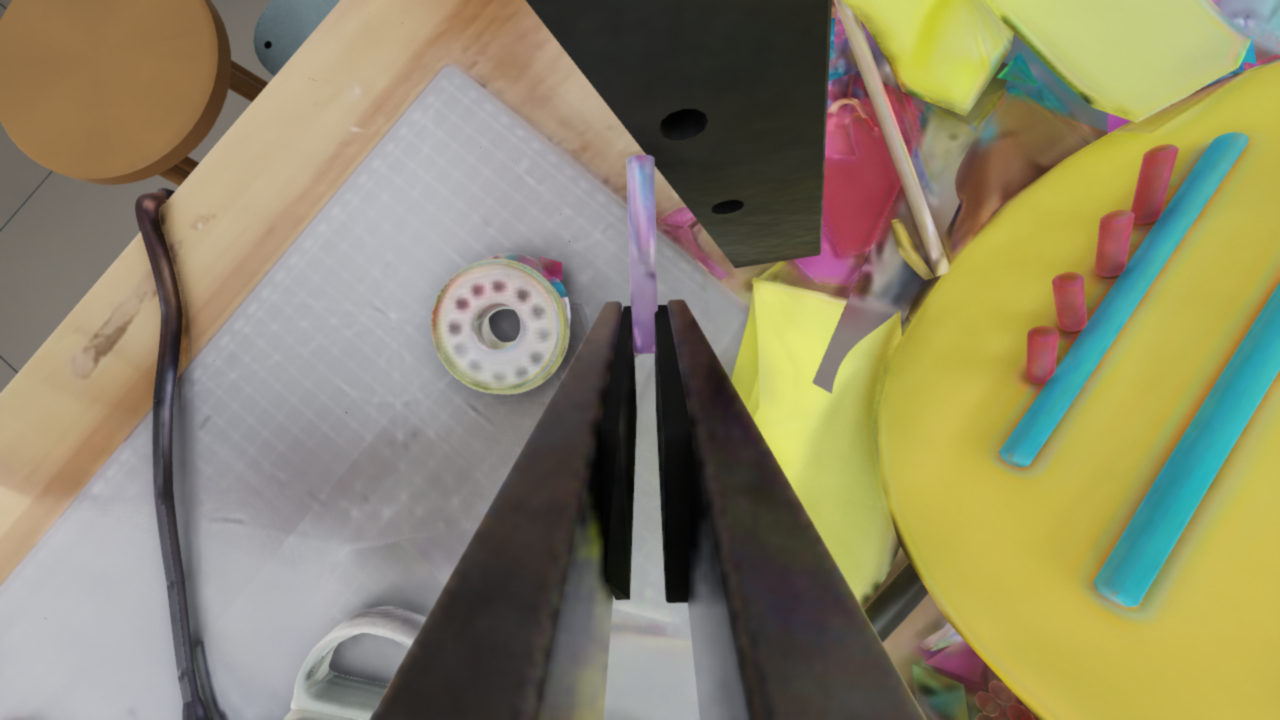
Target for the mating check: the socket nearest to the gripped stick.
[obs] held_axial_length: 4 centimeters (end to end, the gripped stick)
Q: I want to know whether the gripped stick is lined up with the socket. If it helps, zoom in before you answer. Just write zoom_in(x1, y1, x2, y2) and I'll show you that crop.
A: zoom_in(520, 40, 760, 280)
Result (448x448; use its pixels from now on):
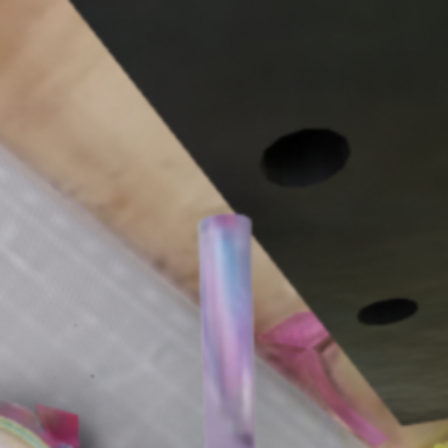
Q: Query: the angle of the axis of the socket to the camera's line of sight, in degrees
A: 56°
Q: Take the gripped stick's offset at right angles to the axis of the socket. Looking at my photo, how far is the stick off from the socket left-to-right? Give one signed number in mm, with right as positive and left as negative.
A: -8.9 mm
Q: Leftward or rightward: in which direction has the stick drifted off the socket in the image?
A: Leftward
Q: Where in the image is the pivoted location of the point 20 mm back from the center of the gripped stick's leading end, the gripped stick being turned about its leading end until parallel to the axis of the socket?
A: (232, 398)
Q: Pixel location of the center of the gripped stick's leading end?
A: (224, 221)
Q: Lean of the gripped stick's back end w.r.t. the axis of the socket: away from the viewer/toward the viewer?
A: away
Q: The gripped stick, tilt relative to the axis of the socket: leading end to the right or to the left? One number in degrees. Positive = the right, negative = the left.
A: 2
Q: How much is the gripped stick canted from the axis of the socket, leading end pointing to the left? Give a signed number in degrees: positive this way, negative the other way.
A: -2
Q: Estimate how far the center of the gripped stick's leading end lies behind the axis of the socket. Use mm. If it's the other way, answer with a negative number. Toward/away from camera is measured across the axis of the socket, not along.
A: 4.4
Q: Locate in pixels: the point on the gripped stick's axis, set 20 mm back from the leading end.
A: (229, 406)
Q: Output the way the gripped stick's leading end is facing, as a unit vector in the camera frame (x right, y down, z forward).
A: [-0.03, -0.99, -0.14]
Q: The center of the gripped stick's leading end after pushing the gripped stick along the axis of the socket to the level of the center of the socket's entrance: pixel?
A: (223, 192)
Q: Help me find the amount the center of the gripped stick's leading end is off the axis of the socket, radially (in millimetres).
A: 9.9 mm
